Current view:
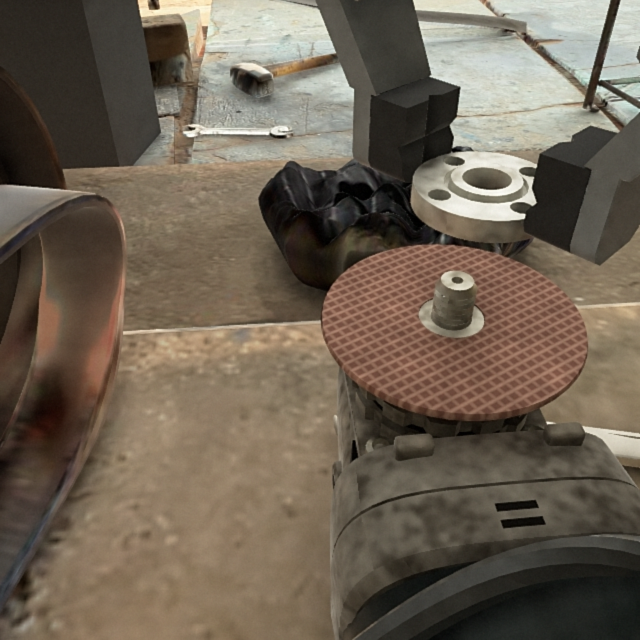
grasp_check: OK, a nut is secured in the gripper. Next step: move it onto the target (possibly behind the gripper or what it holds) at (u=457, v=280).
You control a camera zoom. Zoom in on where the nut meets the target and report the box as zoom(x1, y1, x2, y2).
zoom(400, 160, 600, 360)
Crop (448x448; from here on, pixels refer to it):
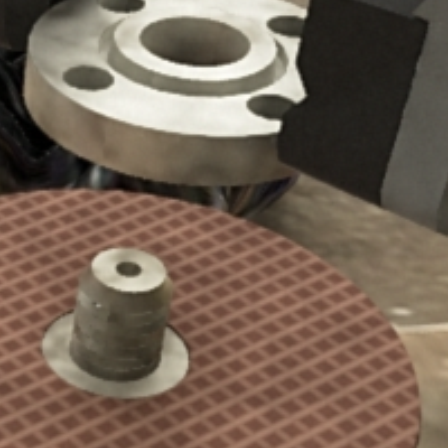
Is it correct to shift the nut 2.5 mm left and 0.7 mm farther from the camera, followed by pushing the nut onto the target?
Yes. It's already straight, so go ahead.
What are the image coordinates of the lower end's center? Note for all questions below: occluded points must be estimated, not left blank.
(184, 99)
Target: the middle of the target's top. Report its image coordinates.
(128, 269)
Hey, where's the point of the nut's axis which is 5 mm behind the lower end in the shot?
(193, 51)
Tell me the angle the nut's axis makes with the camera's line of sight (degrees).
61°
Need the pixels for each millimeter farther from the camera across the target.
5.6
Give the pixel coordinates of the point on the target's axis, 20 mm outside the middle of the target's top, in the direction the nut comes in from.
(157, 99)
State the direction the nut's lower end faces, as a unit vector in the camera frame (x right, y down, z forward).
[0.01, 0.77, 0.64]
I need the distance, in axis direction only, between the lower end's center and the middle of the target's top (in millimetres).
20.7 mm
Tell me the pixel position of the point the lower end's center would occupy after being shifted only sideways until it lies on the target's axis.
(158, 92)
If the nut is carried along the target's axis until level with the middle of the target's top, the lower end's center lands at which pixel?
(152, 277)
